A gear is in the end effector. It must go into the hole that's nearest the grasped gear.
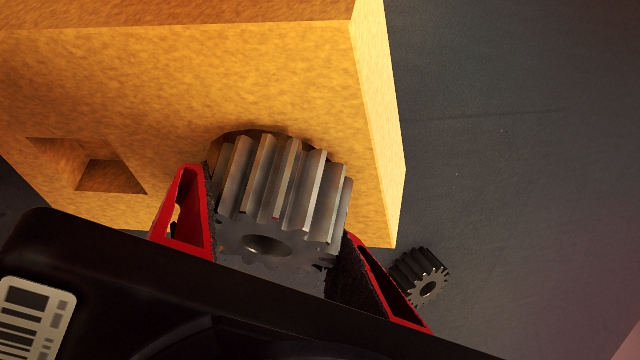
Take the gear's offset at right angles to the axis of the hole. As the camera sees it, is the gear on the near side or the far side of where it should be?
the near side

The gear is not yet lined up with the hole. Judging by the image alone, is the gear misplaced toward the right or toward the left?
Toward the right

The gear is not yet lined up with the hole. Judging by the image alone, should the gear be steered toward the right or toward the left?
Toward the left

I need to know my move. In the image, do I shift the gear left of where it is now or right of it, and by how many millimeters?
Left of it, 3.6 mm

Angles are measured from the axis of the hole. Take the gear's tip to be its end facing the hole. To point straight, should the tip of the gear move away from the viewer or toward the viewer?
away

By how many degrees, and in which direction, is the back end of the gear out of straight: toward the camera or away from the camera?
6.1°, away from the camera
